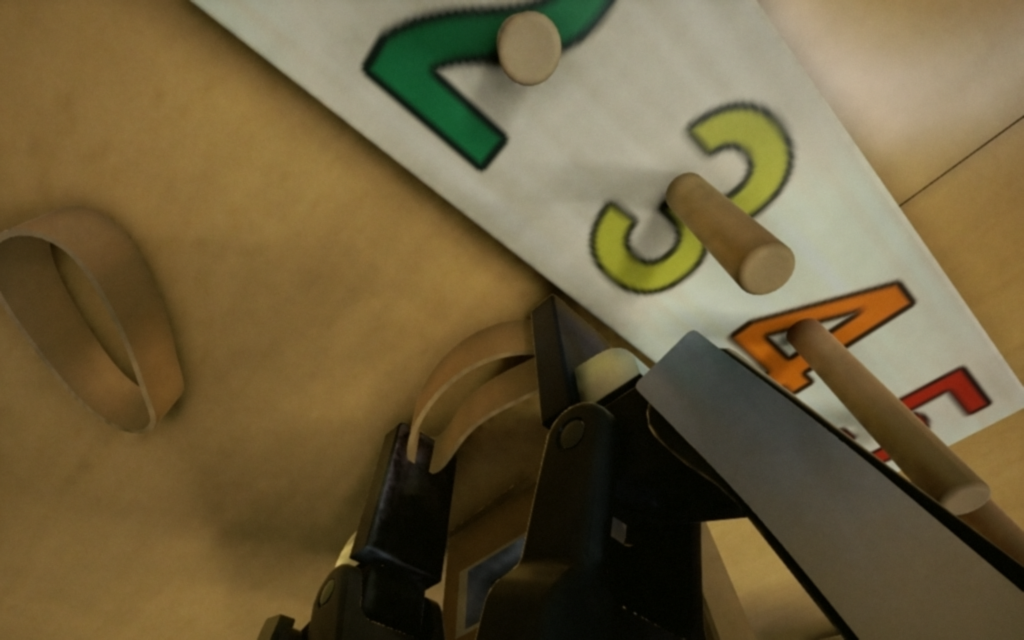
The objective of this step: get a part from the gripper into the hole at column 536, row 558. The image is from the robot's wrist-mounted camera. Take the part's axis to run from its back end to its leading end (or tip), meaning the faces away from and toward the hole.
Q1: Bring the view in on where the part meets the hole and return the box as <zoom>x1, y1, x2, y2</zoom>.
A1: <zoom>310, 140, 810, 640</zoom>
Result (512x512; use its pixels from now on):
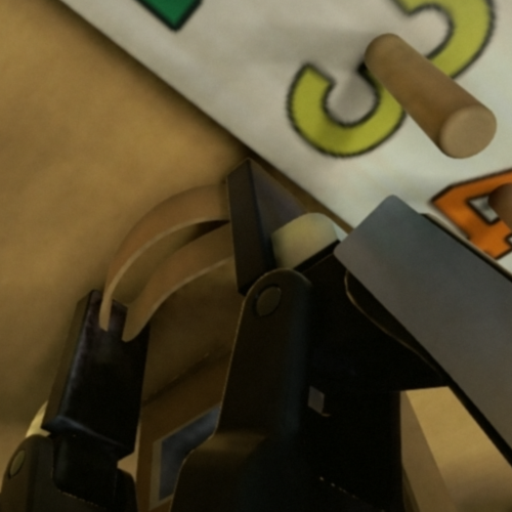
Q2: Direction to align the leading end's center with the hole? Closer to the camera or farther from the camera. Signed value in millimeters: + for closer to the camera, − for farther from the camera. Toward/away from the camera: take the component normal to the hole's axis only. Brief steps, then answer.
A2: Leading end at [192, 276], hole at [231, 428]
Gap along the axis ≈ 34.4 mm
Pushed straight in, it lands at [279, 335]
Its miss has a component of 1.1 px closer to the camera
Scale that way ≈ 2.46 px/mm
Offset = 1.1 / 2.46 = 0.4 mm
So: -0.4
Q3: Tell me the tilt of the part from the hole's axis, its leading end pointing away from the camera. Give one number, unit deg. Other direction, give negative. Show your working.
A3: Leading end at [192, 276]
10 mm back along its center line: [164, 256]
If it were straight, that would be at [164, 256]
The difference has a component of 0.1 px closer to the camera
At about 1.74 px/mm, that's 0.1 / 1.74 = 0.1 mm
Its back end leans asin(0.1 / 10) = 1° that way, so its leading end points farther from the camera
So: +1
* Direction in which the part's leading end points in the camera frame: [0.71, 0.57, 0.41]
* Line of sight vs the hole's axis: 49 deg
